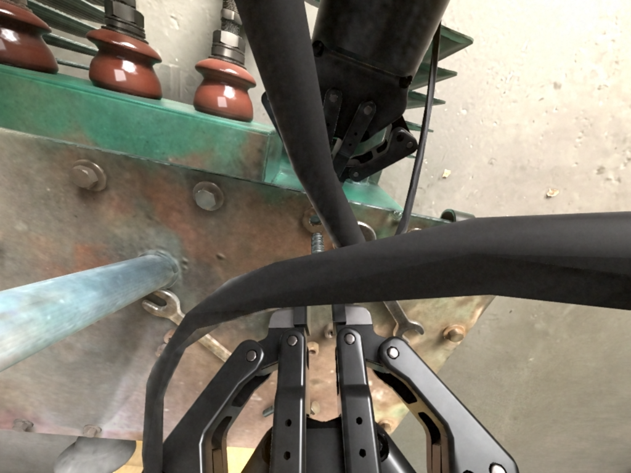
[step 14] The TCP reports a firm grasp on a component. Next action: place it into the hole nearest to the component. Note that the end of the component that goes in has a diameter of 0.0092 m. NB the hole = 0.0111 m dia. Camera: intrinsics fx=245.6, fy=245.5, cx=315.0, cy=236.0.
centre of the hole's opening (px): [315, 220]
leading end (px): [317, 237]
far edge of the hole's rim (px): [316, 226]
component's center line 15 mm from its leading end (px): [317, 248]
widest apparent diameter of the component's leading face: 12 px
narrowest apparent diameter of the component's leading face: 10 px
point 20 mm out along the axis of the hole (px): [316, 231]
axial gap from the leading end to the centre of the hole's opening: 26.8 mm
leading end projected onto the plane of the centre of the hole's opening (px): [316, 222]
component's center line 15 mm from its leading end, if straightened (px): [317, 247]
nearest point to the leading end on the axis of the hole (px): [316, 235]

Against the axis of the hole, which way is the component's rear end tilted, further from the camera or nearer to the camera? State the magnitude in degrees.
further, 3°
